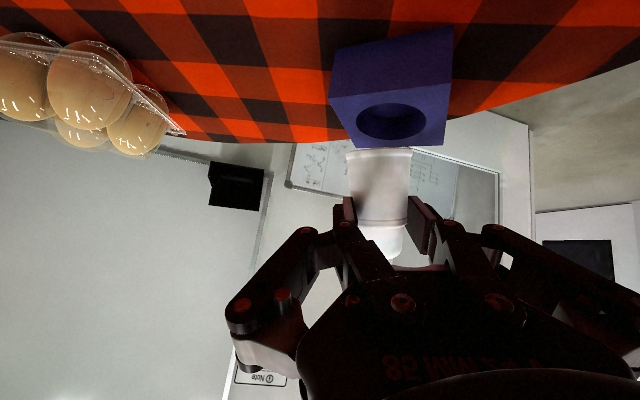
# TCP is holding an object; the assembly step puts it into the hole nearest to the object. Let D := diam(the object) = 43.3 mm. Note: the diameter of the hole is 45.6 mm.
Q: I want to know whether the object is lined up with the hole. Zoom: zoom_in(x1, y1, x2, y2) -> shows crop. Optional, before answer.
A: zoom_in(230, 70, 460, 300)
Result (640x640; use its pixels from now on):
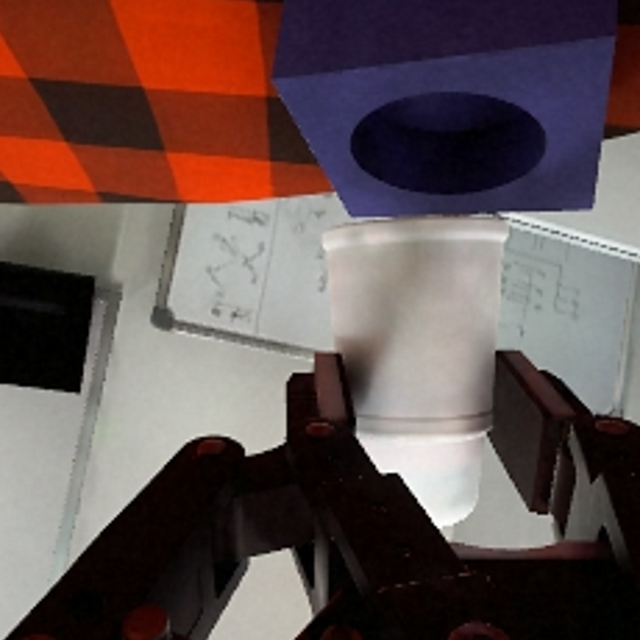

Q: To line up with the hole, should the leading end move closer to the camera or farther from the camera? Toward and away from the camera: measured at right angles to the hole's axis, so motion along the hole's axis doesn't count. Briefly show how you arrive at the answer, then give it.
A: Leading end at (412,227), hole at (444,149)
Gap along the axis ≈ 19.4 mm
Pushed straight in, it lands at (420,154)
Its miss has a component of 5.4 px farther from the camera
Scale that way ≈ 2.2 px/mm
Offset = 5.4 / 2.2 = 2.5 mm
=> closer

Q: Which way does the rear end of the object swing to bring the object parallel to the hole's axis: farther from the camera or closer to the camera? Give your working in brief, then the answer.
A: If it were straight, the object would be seen about 65° from end-on
It's seen about 84° from end-on
Its rear end leans 84 - 65 = 19° farther from the camera, so its leading end points closer to the camera
=> closer
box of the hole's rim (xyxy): [349, 91, 546, 194]
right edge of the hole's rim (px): (544,153)
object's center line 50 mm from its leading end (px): (414,432)
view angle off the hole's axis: 59°
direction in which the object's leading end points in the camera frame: [-0.03, -1.00, -0.08]
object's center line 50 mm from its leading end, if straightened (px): (388,431)
